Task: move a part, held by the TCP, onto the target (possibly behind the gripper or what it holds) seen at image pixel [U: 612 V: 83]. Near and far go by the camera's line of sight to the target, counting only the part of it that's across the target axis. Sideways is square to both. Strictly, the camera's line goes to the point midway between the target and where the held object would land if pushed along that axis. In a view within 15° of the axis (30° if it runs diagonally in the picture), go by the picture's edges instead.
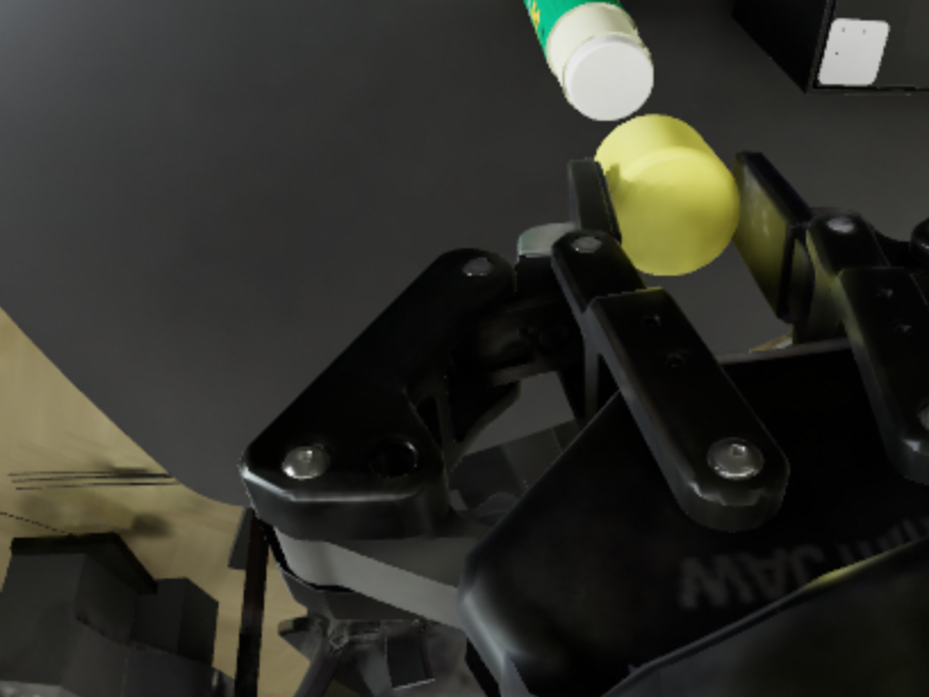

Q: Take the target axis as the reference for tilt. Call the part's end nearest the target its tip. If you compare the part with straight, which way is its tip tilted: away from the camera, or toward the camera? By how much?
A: Away from the camera, 16 degrees
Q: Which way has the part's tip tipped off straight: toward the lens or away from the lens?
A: Away from the lens, by 16°.
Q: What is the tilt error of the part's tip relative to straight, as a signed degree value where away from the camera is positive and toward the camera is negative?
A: +16°
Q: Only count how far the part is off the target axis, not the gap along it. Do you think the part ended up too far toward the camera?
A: No
